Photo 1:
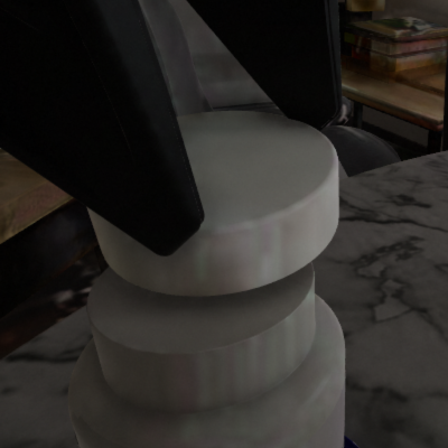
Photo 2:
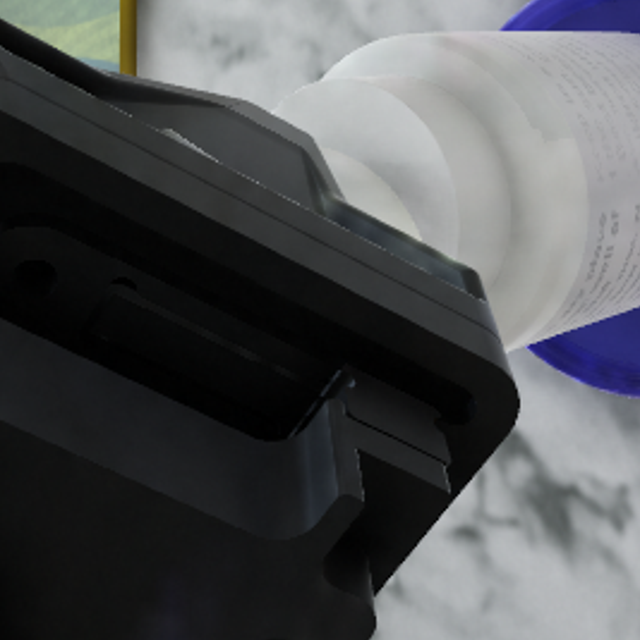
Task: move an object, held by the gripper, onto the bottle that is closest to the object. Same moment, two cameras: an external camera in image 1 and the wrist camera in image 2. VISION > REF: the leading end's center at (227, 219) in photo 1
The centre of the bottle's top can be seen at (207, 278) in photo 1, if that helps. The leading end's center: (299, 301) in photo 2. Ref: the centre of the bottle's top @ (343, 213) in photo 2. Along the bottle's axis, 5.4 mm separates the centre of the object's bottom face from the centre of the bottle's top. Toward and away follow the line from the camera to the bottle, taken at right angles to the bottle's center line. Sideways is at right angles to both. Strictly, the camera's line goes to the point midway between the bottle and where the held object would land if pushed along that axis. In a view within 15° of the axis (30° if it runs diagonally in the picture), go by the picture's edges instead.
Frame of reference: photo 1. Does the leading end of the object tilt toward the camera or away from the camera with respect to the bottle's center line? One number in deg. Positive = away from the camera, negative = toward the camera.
6

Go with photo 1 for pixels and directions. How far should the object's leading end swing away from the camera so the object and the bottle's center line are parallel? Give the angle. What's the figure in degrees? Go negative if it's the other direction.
-6

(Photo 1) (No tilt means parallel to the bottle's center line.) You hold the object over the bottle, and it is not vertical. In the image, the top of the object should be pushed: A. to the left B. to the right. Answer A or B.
B

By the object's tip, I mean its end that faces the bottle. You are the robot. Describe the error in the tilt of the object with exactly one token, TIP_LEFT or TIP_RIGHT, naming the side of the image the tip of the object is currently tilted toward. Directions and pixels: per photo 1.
TIP_RIGHT

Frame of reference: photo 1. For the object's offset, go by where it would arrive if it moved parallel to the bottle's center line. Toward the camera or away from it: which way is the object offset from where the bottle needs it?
Away

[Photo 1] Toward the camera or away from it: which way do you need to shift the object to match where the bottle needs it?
Toward
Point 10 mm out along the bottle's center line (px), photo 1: (201, 234)
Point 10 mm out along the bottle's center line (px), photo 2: (301, 220)
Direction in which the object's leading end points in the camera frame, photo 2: [0.58, 0.08, 0.81]
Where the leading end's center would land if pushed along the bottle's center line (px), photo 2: (321, 296)
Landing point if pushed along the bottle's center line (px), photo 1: (230, 240)
